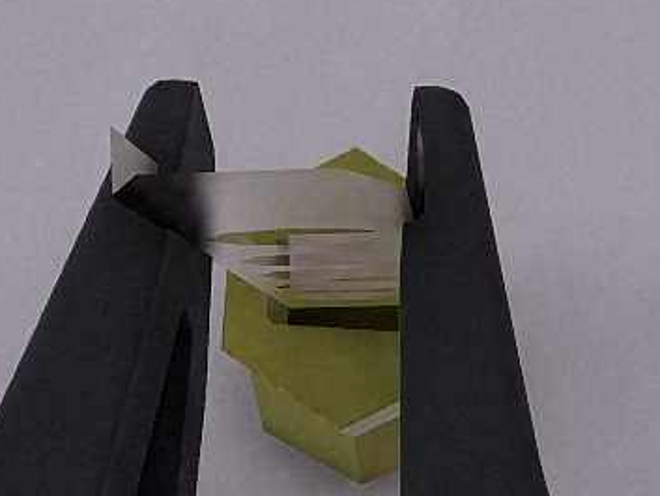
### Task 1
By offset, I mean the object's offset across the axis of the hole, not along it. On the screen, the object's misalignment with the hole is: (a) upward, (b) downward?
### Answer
(a) upward
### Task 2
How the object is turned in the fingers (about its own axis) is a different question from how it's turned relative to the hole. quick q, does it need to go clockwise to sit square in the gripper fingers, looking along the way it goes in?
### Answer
yes
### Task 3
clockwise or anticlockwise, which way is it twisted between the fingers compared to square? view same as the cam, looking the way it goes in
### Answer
anticlockwise
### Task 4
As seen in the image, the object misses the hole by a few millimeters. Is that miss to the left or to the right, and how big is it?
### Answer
To the right, 2 mm
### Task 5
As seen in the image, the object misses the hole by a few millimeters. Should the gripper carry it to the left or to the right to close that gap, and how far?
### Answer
To the left, 2 mm
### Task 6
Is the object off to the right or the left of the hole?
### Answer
It's off to the right.
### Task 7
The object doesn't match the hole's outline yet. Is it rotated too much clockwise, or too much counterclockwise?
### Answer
It's rotated too much counterclockwise.
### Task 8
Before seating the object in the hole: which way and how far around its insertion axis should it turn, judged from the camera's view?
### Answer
clockwise 5°
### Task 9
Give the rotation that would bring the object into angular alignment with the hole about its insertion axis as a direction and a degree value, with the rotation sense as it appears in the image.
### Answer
clockwise 5 deg
